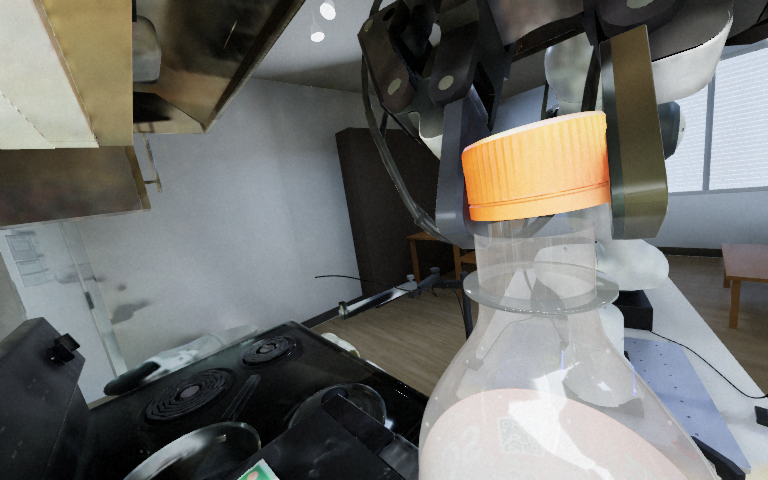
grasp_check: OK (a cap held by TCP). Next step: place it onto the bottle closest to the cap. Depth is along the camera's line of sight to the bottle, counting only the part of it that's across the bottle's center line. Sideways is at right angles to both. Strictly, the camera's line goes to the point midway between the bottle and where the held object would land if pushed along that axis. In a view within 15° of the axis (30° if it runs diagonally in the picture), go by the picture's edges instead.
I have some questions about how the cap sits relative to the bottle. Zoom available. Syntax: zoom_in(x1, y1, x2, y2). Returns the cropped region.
zoom_in(418, 90, 768, 440)
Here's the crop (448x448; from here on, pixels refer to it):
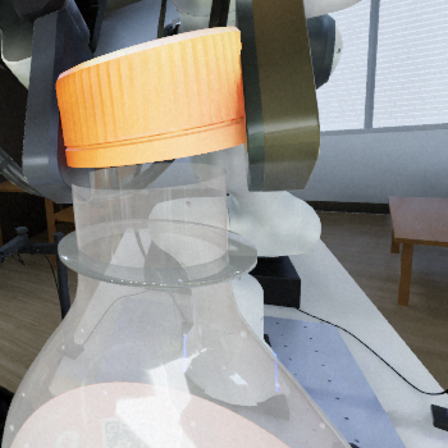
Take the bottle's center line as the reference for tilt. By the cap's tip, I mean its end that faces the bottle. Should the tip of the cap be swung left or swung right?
It should be swung left.
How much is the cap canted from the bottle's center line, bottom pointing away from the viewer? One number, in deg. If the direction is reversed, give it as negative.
-0.4
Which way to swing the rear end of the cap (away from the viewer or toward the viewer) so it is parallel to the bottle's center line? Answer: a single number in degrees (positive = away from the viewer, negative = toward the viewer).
-0.4
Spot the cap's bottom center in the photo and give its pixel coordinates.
(150, 150)
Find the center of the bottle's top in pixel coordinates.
(145, 241)
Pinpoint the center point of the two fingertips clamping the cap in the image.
(148, 189)
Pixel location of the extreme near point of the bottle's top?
(146, 278)
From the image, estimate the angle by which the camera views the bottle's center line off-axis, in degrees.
70.0°
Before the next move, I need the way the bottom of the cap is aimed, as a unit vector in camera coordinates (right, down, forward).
[0.20, 0.97, 0.14]
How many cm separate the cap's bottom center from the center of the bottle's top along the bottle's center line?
1.75 cm
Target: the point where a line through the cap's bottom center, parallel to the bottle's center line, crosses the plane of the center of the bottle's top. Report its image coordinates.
(155, 241)
